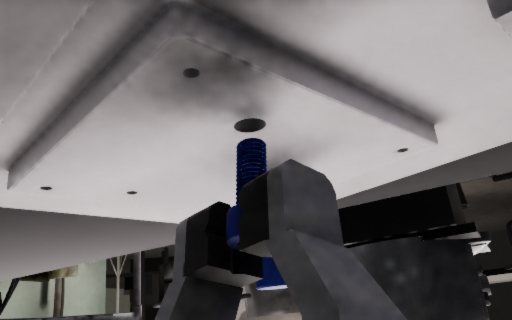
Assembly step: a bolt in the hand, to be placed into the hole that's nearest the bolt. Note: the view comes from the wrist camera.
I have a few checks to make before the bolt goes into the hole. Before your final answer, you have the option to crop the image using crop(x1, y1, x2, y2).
crop(210, 110, 320, 220)
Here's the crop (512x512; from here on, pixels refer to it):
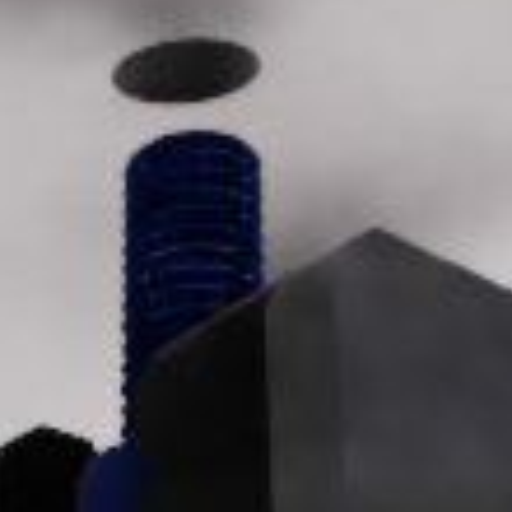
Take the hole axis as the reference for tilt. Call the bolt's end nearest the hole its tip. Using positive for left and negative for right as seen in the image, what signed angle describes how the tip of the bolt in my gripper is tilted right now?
-4°
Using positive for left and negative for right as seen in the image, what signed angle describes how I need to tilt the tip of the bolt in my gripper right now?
4°
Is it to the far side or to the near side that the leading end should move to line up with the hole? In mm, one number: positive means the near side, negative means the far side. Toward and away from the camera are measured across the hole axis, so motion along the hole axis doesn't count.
-2
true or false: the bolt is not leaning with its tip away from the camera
false
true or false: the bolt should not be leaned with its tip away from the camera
true
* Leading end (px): (192, 164)
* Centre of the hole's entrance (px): (186, 74)
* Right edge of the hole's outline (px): (259, 66)
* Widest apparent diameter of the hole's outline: 147 px
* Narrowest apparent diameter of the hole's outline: 63 px
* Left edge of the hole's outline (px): (113, 81)
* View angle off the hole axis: 65 degrees
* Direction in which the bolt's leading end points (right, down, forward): [-0.01, -0.85, 0.52]
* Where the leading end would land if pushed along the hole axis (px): (182, 61)
